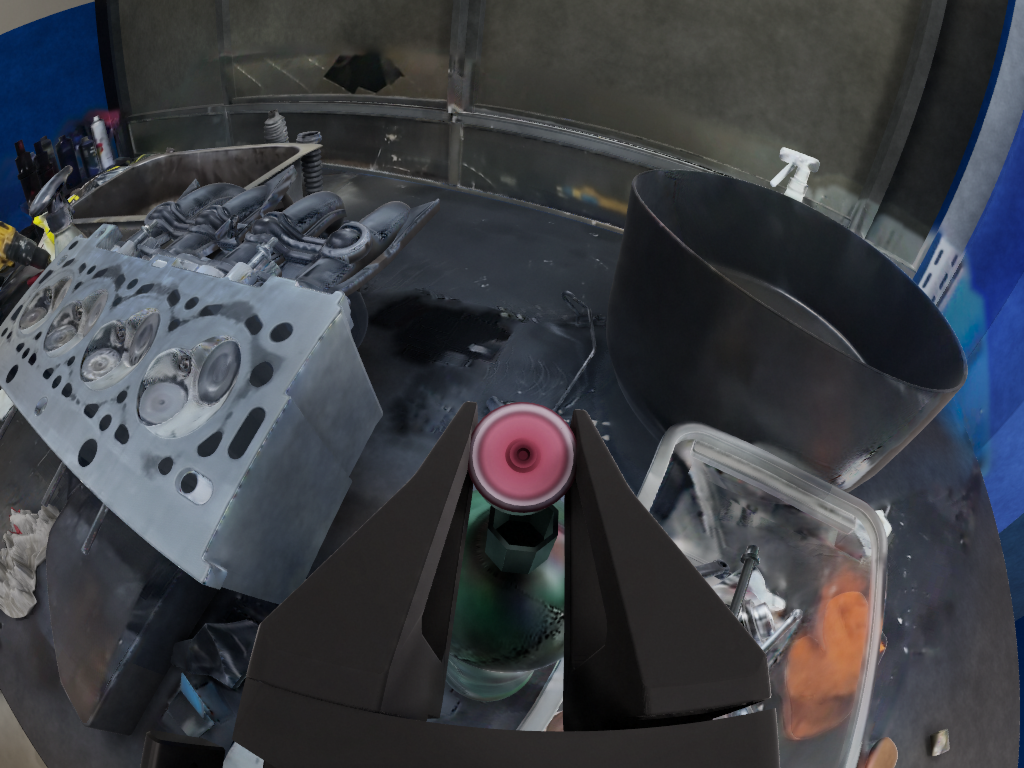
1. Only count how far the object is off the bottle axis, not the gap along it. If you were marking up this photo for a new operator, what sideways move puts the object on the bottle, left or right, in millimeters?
Right, 4.1 mm

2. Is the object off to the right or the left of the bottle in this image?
The left

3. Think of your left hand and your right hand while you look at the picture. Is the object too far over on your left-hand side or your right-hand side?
It's too far over on the left-hand side.

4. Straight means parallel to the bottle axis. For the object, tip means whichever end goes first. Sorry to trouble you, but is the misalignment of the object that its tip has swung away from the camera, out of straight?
Yes

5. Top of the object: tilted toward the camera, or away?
Toward

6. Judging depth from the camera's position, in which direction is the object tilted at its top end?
Toward the camera's position

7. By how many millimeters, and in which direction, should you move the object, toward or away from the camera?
9.3 mm toward the camera
